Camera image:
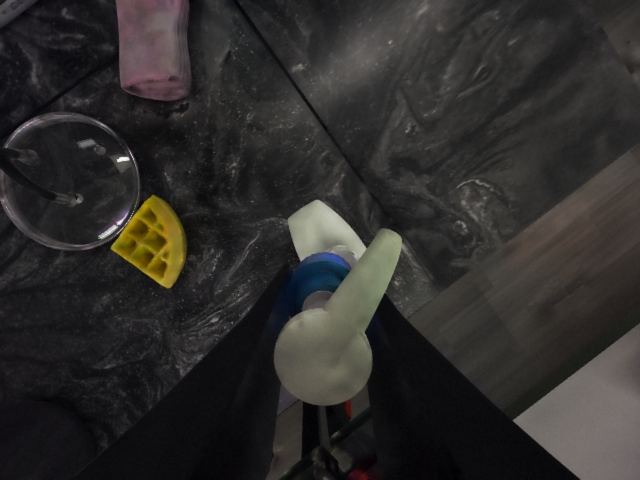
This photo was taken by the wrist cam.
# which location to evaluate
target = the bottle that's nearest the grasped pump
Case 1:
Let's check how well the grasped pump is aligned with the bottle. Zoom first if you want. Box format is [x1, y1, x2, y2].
[220, 150, 430, 360]
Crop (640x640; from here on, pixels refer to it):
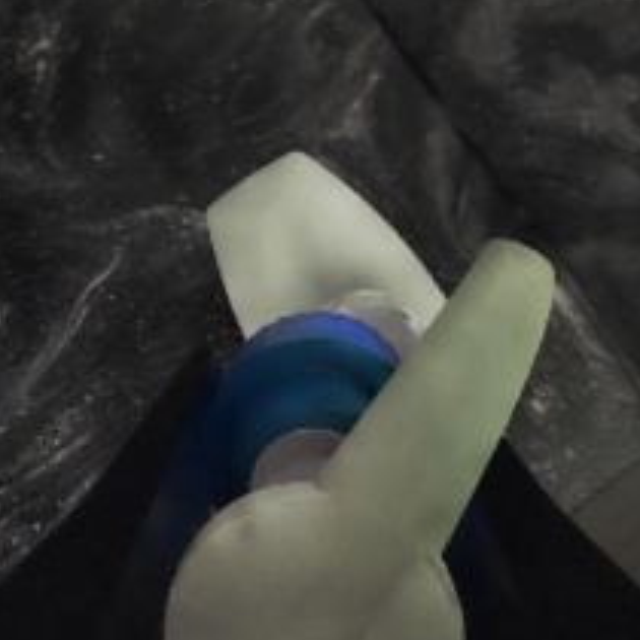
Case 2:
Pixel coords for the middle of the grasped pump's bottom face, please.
(316, 404)
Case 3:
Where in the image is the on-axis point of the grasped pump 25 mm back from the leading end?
(316, 464)
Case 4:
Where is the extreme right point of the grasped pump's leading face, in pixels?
(413, 405)
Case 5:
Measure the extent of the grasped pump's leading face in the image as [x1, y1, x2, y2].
[220, 310, 413, 495]
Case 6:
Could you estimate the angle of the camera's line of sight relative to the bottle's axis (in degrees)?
13 degrees
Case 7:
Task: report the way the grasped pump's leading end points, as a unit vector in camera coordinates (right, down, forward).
[0.02, -0.10, 0.99]
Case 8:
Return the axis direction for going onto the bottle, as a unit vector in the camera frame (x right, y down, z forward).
[-0.05, -0.05, 1.00]
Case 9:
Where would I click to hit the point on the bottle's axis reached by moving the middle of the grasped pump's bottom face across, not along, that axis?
(401, 395)
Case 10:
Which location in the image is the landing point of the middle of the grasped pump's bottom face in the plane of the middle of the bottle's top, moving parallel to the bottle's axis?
(306, 364)
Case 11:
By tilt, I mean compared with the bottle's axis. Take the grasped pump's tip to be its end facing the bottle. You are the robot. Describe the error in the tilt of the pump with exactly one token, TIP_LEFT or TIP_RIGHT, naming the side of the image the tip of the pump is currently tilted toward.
TIP_RIGHT
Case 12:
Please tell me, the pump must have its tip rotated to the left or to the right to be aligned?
To the left.
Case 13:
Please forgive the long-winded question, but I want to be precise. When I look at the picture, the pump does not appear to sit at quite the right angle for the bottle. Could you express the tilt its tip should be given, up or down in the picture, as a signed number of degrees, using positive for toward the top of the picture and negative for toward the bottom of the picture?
-3°
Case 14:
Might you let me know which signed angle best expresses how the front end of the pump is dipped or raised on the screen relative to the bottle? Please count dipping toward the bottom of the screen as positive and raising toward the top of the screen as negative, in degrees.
-3°
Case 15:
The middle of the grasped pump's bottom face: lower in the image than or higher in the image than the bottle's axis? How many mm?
Lower, 1.3 mm
